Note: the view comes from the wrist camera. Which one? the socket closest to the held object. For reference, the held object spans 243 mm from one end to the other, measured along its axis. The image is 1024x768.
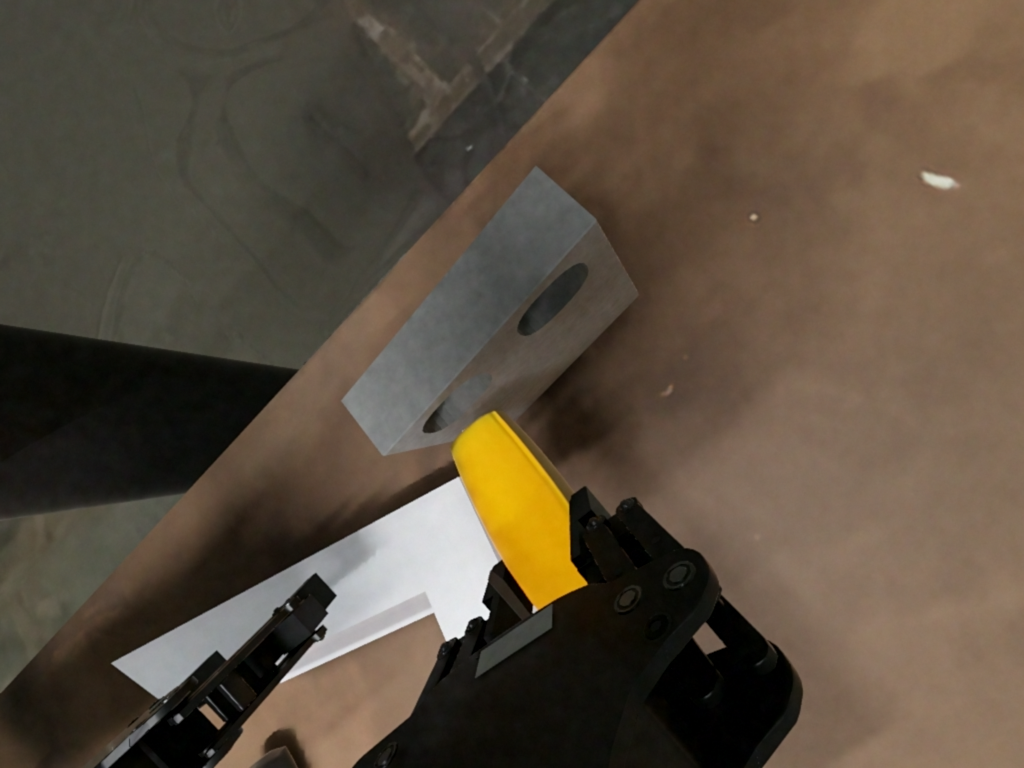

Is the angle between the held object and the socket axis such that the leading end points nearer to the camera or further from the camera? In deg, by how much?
Further, 8°
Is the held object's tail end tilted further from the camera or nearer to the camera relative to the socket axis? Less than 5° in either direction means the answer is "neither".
Nearer
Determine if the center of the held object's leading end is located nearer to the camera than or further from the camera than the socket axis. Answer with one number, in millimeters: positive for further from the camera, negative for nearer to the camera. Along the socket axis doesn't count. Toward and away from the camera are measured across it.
5.4
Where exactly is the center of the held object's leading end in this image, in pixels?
x=474, y=426
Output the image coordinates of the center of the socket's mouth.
x=458, y=404
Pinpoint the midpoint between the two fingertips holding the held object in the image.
x=550, y=544
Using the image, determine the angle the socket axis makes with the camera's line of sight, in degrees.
72°
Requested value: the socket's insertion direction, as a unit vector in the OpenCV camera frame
[-0.65, -0.71, 0.27]
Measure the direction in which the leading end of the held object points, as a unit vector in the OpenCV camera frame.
[-0.53, -0.74, 0.41]
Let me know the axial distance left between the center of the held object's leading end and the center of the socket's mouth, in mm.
9.4 mm
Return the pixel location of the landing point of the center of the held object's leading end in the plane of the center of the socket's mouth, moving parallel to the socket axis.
x=459, y=408
